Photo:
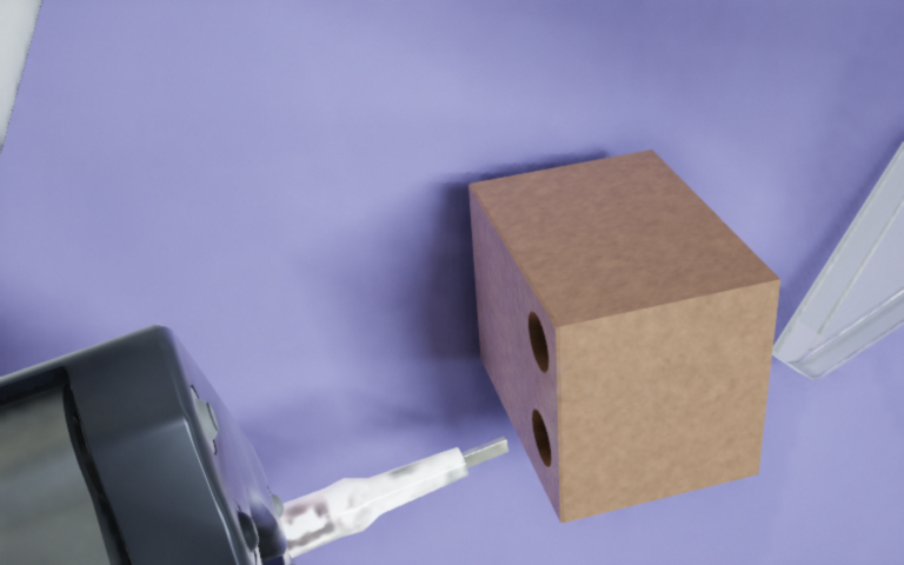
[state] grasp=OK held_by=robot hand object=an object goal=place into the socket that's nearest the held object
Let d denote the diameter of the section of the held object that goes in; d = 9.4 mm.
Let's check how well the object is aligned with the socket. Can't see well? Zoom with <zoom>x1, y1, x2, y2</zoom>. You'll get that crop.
<zoom>280, 255, 590, 565</zoom>
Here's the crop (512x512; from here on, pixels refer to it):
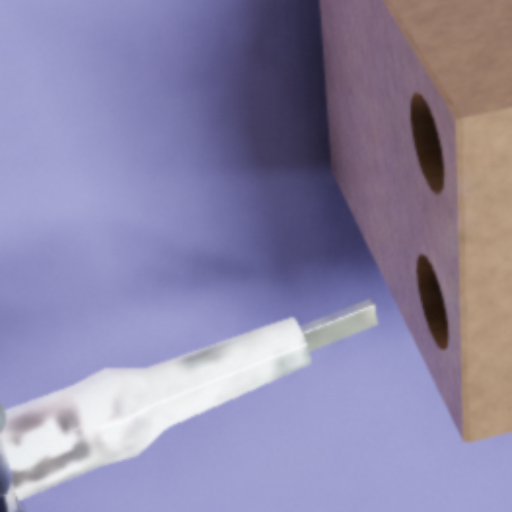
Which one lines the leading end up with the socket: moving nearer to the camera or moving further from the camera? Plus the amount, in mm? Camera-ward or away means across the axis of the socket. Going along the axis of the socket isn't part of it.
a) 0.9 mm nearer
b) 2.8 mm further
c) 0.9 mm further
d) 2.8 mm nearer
d
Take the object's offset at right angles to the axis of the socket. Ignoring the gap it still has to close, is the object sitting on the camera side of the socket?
No
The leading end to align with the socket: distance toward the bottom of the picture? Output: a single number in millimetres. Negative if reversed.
0.4
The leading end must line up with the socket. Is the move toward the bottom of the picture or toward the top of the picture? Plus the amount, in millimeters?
0.4 mm down
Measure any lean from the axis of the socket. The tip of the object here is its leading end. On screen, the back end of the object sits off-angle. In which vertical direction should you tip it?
Up
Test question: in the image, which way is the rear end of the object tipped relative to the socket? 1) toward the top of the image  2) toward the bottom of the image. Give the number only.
2
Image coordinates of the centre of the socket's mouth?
(432, 301)
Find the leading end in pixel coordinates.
(374, 311)
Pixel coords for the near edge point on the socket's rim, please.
(443, 299)
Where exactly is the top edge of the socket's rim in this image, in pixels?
(420, 253)
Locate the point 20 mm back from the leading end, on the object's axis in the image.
(198, 381)
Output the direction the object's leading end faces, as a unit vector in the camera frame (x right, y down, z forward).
[0.92, -0.33, 0.19]
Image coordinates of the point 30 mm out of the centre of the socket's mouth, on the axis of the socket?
(152, 367)
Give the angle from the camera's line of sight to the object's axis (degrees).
79
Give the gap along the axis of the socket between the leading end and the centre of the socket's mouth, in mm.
5.7
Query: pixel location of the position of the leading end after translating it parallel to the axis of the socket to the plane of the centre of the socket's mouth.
(425, 299)
